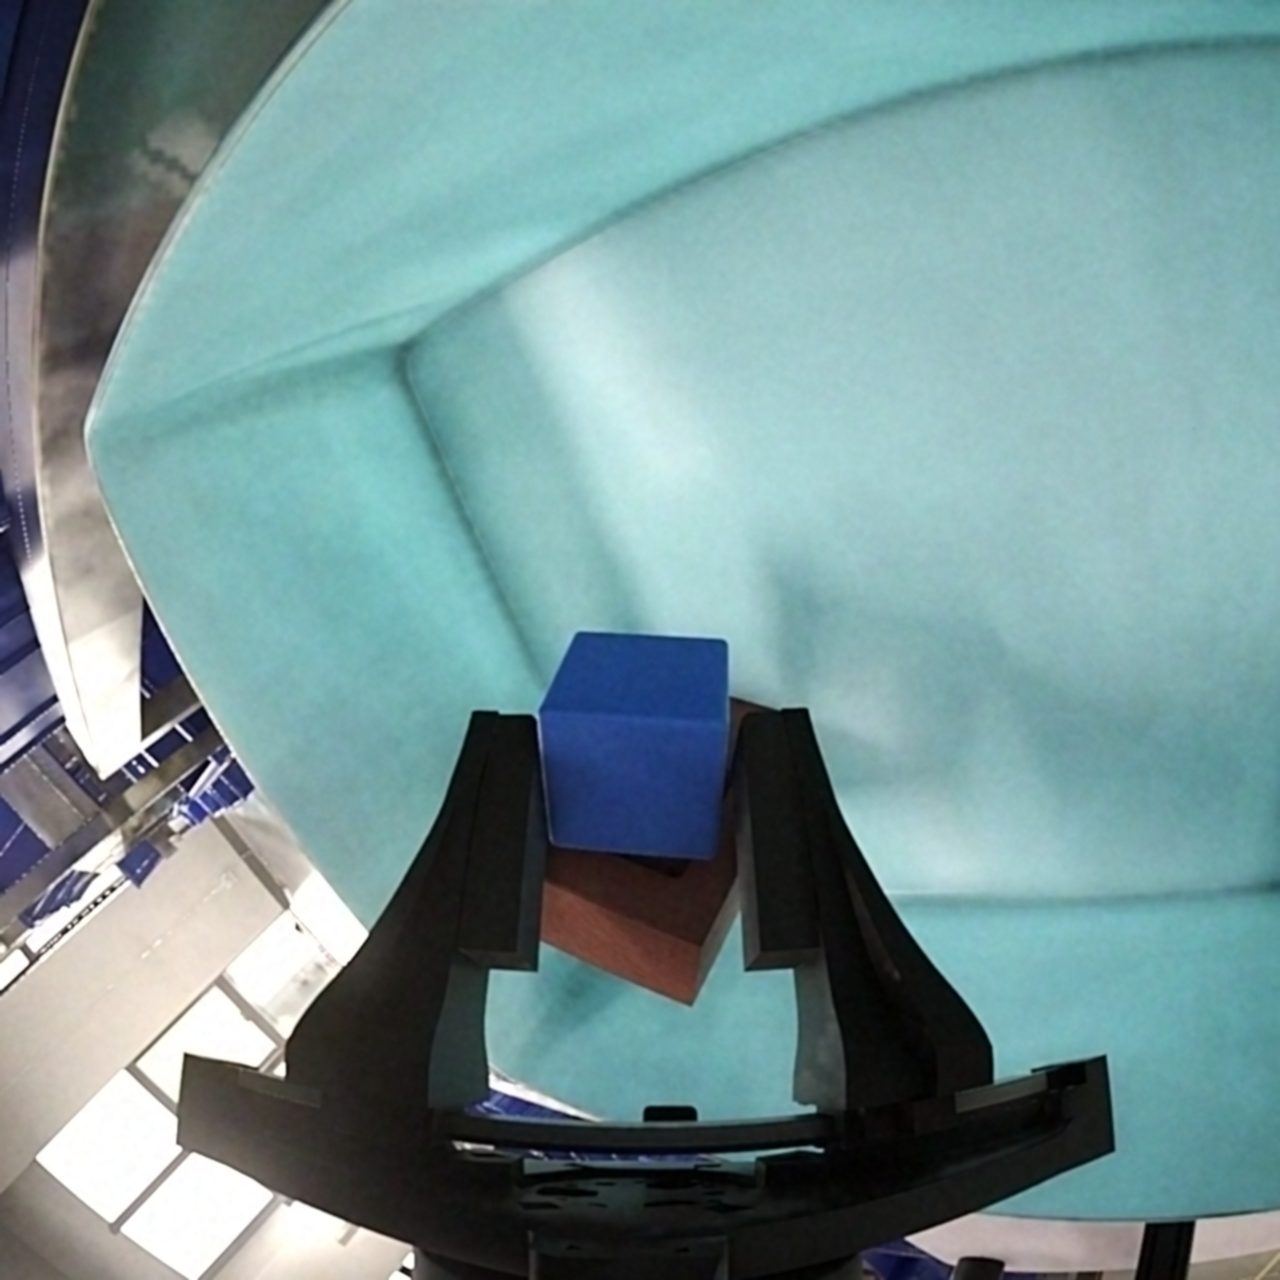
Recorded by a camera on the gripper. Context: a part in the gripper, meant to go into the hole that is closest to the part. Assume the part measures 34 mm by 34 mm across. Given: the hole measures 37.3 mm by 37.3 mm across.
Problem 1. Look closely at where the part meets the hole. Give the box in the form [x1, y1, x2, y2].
[440, 590, 880, 1030]
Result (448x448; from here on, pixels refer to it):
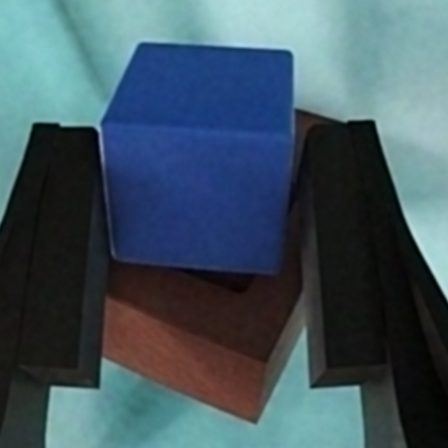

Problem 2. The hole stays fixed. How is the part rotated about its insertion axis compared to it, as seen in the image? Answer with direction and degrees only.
counterclockwise 19.5 degrees

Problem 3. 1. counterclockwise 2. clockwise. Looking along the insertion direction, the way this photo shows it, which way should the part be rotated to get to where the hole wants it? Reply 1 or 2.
2

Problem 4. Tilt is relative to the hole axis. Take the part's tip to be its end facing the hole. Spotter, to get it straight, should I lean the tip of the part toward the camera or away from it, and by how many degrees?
Away from the camera, 6.8°

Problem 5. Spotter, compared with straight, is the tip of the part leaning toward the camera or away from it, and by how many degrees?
Toward the camera, 6.8°

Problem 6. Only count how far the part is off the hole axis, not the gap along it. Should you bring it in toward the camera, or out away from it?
Out away from it

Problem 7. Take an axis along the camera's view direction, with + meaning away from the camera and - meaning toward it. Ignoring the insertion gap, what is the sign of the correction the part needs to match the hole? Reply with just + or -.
+

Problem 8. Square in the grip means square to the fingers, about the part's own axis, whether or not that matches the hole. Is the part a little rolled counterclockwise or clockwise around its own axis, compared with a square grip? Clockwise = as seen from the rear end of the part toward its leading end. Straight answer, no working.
Clockwise

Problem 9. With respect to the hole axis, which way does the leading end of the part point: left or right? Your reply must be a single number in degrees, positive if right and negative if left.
0.1

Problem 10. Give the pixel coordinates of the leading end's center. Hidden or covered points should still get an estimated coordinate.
(205, 217)

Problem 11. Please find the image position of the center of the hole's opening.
(204, 211)

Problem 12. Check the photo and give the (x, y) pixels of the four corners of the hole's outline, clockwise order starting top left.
(172, 142), (304, 185), (244, 295), (96, 236)

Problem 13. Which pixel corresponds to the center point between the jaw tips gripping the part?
(204, 119)

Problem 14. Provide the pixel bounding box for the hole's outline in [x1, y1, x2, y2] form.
[96, 142, 304, 295]

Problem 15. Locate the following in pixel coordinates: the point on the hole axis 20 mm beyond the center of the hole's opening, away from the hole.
(204, 149)

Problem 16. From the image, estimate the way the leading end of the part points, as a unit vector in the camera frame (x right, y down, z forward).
[0.00, 0.90, 0.44]

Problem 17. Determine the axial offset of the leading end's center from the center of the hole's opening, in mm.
9.4 mm

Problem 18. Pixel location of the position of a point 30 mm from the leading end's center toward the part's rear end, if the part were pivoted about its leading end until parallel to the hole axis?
(205, 109)

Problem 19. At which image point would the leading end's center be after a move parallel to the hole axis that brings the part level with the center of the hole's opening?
(204, 244)
